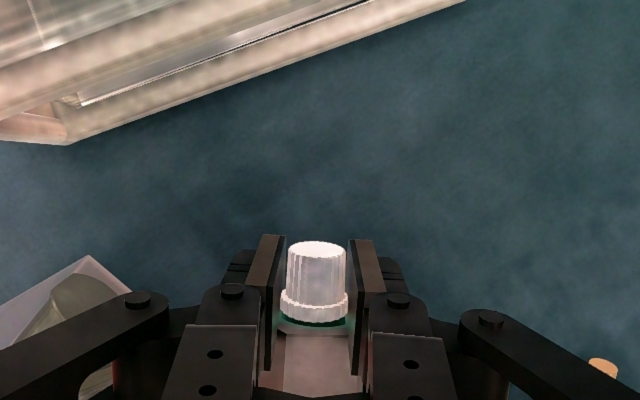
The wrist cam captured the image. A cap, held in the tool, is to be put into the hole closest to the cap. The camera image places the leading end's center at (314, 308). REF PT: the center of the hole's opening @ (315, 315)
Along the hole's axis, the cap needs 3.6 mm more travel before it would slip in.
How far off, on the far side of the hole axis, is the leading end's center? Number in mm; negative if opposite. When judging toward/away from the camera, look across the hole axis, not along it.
-5.4

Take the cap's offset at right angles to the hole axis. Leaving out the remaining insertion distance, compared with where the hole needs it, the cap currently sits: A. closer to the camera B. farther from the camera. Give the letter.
A

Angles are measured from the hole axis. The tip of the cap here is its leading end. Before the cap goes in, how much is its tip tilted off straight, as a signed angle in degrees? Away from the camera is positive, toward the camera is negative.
+8°

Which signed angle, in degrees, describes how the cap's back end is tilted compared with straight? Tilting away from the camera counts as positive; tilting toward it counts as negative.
-8°
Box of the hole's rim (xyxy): [279, 305, 351, 327]
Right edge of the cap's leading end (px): (348, 310)
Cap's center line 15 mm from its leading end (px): (316, 257)
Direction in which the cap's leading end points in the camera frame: [-0.05, 0.98, 0.20]
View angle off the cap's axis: 67 degrees
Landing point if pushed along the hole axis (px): (313, 321)
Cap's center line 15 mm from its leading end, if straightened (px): (317, 255)
